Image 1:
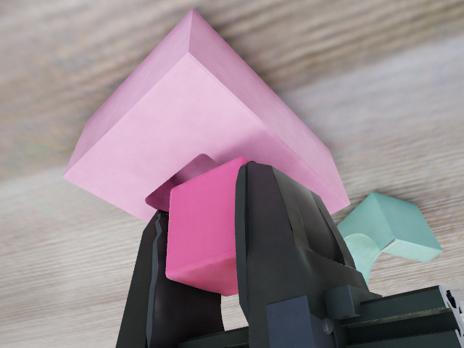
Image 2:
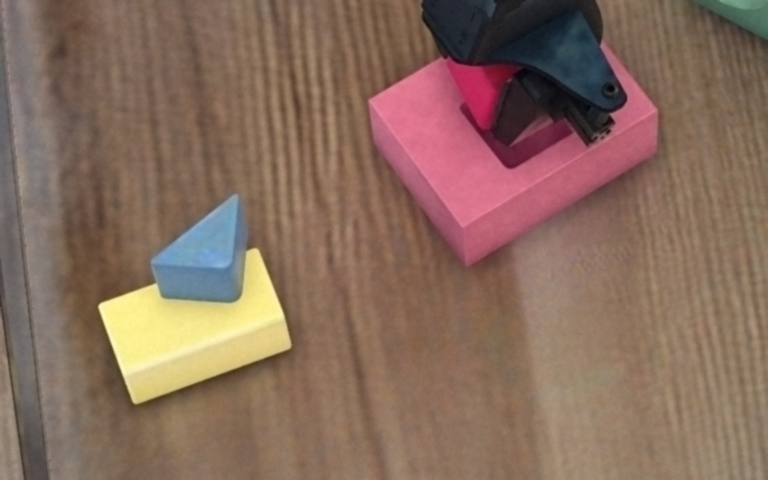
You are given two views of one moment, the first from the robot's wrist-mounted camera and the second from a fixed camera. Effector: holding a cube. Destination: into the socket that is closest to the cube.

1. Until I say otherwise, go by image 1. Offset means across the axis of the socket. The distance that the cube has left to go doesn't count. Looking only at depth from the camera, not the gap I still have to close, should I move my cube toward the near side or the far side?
Toward the far side.
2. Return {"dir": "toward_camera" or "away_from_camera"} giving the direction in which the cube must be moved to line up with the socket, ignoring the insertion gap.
{"dir": "away_from_camera"}
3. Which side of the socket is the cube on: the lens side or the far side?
the lens side
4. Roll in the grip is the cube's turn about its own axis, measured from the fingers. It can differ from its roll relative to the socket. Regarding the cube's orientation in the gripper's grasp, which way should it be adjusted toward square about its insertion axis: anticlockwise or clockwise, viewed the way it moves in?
Anticlockwise
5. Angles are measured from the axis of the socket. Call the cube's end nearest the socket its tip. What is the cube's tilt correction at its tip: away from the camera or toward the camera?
The tip needs 12° away from the camera.
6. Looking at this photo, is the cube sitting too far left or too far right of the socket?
It's sitting too far right.
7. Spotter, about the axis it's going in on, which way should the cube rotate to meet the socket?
Counterclockwise
